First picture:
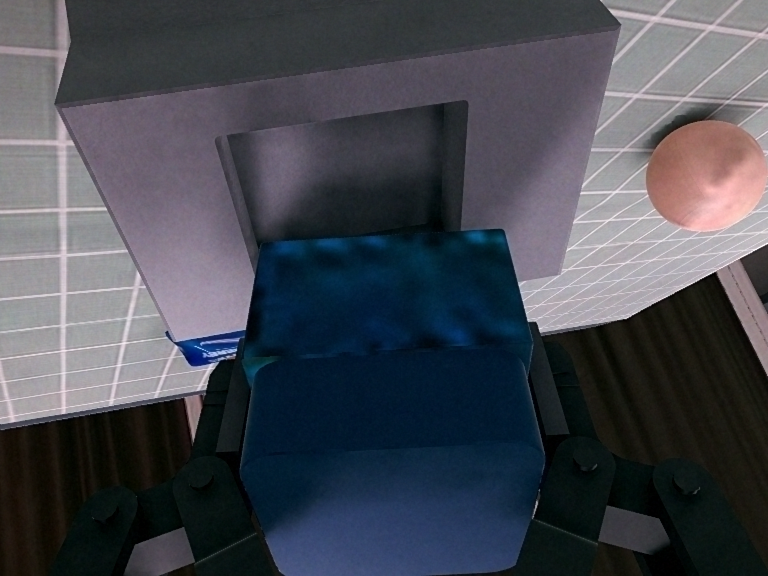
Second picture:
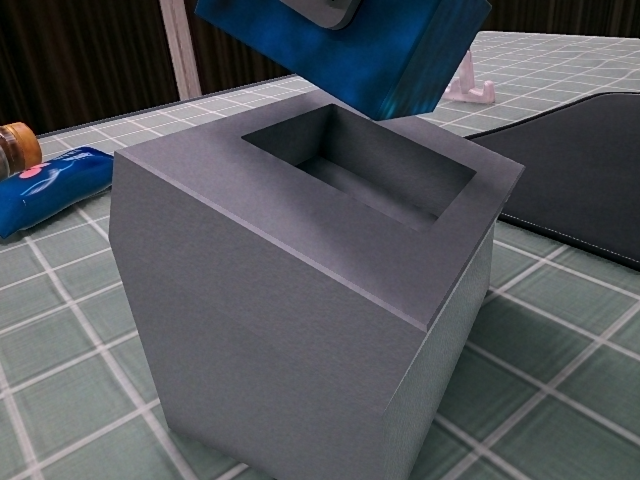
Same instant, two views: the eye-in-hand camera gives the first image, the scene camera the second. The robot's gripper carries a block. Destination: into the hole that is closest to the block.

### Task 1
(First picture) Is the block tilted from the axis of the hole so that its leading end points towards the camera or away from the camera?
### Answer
Away
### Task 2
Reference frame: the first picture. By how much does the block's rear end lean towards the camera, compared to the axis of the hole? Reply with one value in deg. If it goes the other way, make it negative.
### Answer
6
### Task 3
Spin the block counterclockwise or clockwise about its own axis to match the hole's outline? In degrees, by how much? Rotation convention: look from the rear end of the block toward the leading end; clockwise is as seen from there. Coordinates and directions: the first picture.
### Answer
0 deg
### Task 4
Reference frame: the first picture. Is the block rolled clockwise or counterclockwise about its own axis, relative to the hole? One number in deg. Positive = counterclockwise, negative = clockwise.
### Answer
0
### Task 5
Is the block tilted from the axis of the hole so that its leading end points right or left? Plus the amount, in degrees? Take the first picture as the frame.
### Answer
Right, 8 deg
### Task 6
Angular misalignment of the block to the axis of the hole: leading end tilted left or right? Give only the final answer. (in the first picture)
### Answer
Right
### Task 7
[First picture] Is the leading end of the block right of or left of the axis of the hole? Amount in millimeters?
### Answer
Right, 2.5 mm
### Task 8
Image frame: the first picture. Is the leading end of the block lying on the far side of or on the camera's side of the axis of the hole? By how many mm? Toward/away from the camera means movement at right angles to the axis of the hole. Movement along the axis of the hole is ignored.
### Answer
Far side, 22.4 mm
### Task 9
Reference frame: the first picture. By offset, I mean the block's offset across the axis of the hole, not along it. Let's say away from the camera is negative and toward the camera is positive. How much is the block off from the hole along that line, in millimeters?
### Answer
-22.4 mm
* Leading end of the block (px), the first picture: [387, 318]
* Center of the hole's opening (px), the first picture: [353, 213]
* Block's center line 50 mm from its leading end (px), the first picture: [394, 475]
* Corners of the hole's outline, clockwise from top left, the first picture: [213, 136], [468, 99], [458, 270], [262, 303]
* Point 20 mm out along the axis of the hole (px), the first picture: [365, 263]
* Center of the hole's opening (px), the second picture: [369, 156]
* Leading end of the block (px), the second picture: [327, 68]
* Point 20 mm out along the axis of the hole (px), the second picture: [390, 100]
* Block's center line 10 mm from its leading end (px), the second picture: [340, 38]
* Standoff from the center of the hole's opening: 22.4 mm
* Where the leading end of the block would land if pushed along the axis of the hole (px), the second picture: [308, 132]
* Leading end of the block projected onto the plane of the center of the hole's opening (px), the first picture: [374, 263]
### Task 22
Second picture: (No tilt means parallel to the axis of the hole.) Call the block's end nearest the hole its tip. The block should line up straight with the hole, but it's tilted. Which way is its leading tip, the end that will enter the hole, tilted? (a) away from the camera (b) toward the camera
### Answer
b
